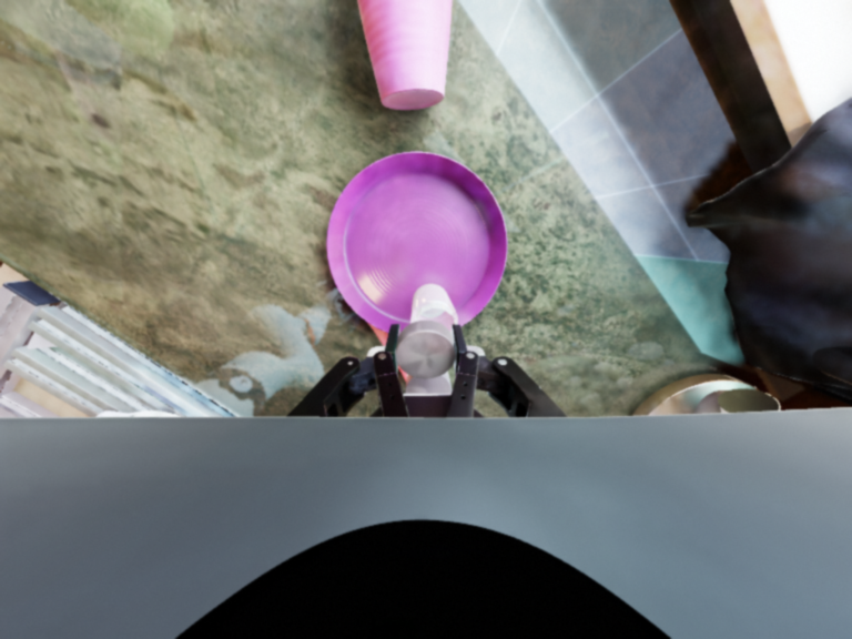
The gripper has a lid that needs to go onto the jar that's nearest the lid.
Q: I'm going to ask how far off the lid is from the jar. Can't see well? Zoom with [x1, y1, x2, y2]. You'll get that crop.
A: [370, 280, 490, 400]
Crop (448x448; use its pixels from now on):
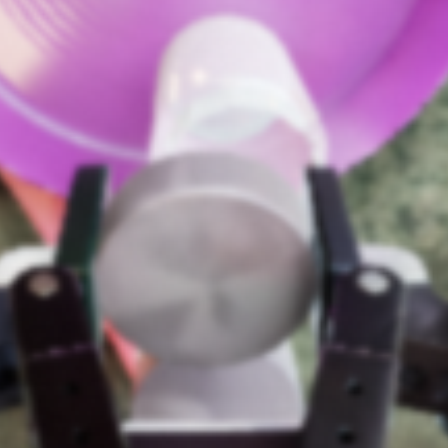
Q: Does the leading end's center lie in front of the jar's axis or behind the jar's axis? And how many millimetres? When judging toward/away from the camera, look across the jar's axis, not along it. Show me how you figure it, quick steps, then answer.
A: Leading end at (206, 240), jar at (242, 178)
Gap along the axis ≈ 23.3 mm
Pushed straight on, it lands at (203, 198)
Its miss has a component of 15.3 px away from the viewer
Scale that way ≈ 4.1 px/mm
Offset = 15.3 / 4.1 = 3.7 mm
Answer: behind, 3.7 mm
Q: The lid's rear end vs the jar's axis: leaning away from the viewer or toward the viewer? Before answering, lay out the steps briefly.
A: Leading end at (206, 240)
10 mm back along its center line: (206, 269)
If it were straight, that would be at (207, 261)
The difference has a component of 8.6 px away from the viewer
At about 4.66 px/mm, that's 8.6 / 4.66 = 1.8 mm
Its rear end leans asin(1.8 / 10) = 10° that way, so its leading end points toward the viewer
Answer: away
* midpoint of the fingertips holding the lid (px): (205, 201)
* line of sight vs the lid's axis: 35°
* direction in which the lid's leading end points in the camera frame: [-0.01, -0.49, 0.87]
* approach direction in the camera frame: [-0.03, -0.32, 0.95]
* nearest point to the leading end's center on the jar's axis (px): (249, 218)
